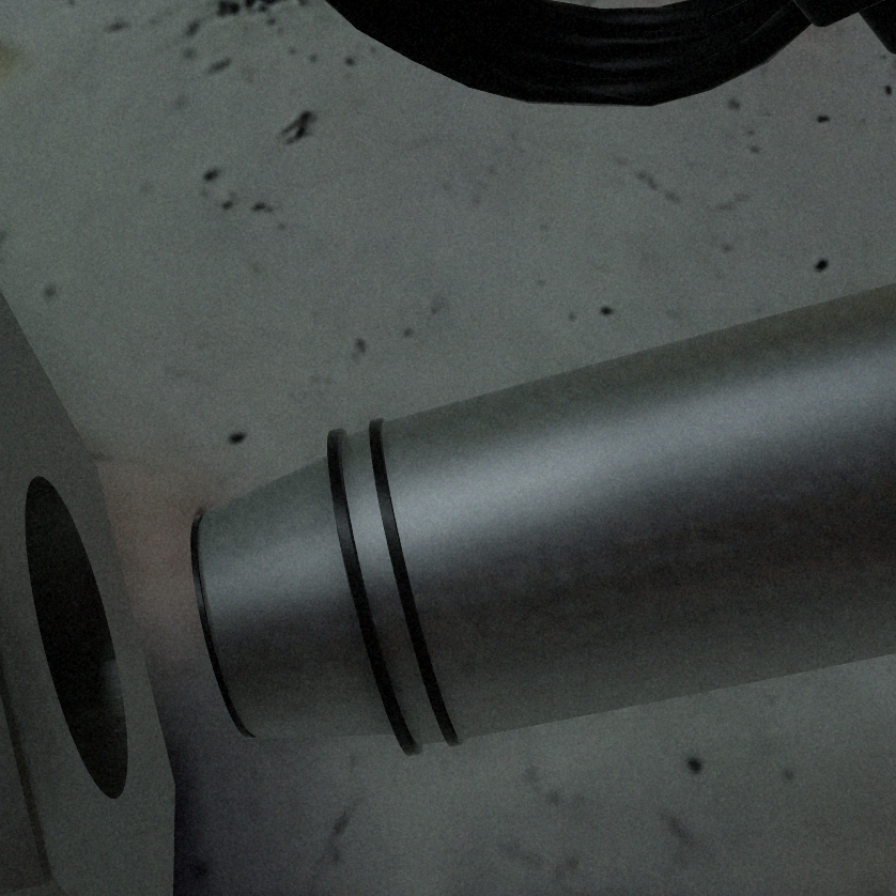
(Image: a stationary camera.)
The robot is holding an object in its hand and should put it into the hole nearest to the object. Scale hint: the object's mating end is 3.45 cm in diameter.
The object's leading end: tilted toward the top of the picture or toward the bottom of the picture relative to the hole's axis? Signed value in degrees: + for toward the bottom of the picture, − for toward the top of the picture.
-1

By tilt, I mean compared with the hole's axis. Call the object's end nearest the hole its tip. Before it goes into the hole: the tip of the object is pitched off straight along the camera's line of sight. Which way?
Away from the lens

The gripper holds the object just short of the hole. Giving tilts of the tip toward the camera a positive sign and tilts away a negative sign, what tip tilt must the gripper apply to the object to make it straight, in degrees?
+3°

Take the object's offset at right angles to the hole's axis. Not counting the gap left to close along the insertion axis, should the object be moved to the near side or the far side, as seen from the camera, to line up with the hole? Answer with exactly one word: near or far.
far

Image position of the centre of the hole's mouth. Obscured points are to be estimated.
(78, 635)

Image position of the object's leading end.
(222, 626)

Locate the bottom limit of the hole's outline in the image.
(118, 797)

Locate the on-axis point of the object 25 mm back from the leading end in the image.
(453, 571)

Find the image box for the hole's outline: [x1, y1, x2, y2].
[25, 475, 127, 798]

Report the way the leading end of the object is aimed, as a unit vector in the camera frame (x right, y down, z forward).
[-0.96, 0.25, 0.15]

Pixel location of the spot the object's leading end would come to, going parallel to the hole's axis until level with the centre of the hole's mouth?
(81, 662)
